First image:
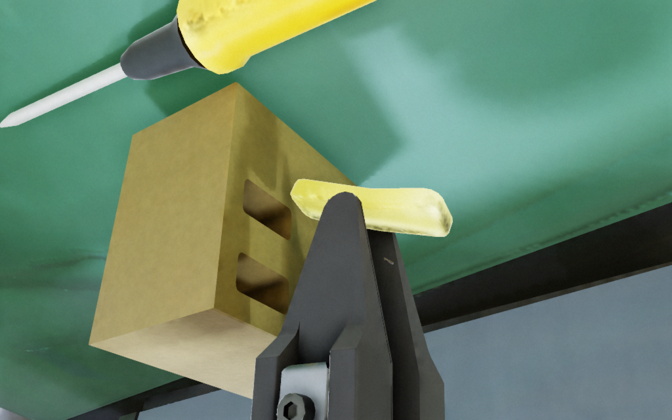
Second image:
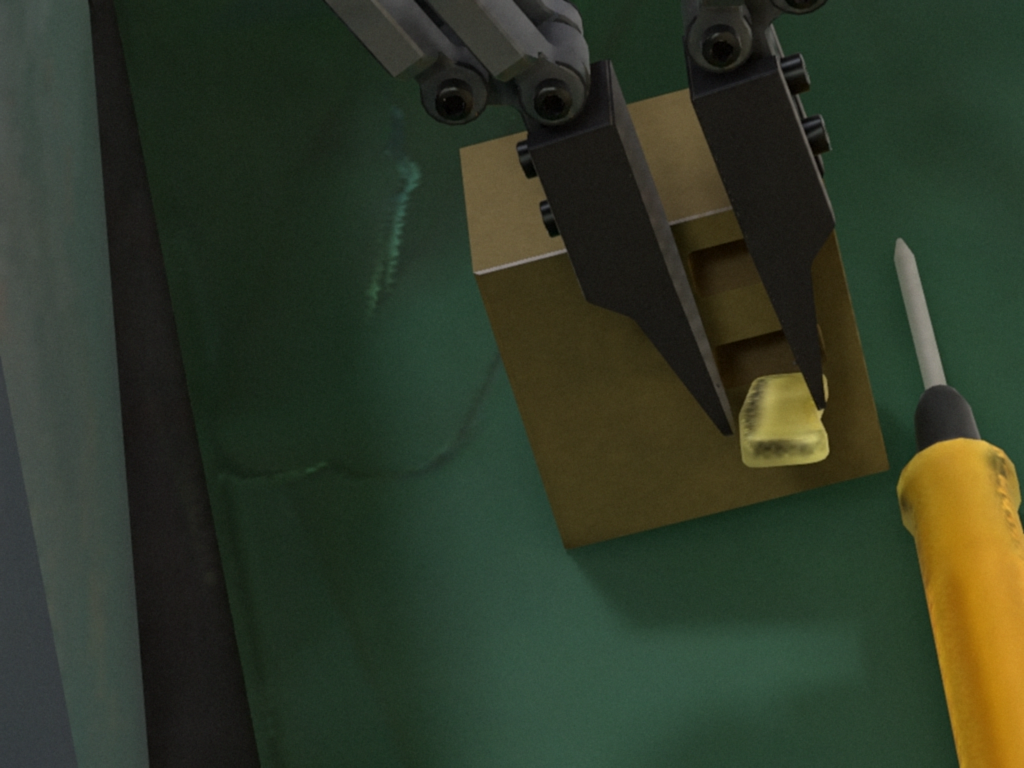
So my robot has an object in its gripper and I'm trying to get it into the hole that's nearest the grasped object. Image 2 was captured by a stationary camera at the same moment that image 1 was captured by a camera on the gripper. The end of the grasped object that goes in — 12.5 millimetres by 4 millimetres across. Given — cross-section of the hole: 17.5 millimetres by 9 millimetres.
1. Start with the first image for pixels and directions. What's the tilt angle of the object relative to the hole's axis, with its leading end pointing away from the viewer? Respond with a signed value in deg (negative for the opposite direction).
9
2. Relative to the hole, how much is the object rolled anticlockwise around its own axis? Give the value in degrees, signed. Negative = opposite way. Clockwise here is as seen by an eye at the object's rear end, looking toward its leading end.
-6
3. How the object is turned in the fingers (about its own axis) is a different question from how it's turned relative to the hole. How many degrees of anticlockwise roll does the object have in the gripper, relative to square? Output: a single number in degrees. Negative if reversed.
-11
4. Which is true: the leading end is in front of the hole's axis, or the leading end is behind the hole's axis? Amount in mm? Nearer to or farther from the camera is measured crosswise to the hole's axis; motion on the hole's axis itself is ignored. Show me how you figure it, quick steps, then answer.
The first image: leading end at (299, 198), hole at (268, 210)
The second image: leading end at (789, 384), hole at (770, 355)
Let g be the gap along the axis, d the offset away from the first image's camera, and s the offset downward in the first image
s ≈ 0.0 mm
In the first image it looks 7.3 mm out along the axis: 0.83 g + 0.56 d = 7.3
In the second image it looks 1.8 mm across the axis (right is positive): -0.78 d - 0.62 s = 1.8
Solving: g = 10.4 mm, d = -2.3 mm
So: In front, 2.3 mm
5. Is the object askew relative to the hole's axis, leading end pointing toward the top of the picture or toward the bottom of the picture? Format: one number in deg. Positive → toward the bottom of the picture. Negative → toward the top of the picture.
-22
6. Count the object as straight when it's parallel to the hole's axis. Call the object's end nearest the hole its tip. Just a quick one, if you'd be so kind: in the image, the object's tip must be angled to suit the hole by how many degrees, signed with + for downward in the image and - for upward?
+22°
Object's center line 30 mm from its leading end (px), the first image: (422, 214)
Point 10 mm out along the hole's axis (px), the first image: (303, 197)
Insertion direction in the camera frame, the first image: [-0.83, 0.29, 0.47]
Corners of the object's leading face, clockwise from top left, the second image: (754, 375), (821, 369), (824, 393), (757, 400)
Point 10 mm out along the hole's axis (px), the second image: (779, 393)
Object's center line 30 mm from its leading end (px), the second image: (779, 443)
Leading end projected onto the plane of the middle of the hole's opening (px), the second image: (779, 345)
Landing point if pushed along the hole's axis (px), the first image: (262, 212)
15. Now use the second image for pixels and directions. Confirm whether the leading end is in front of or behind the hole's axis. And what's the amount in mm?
In front, 1.5 mm
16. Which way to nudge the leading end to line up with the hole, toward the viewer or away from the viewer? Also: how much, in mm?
Away, 1.5 mm
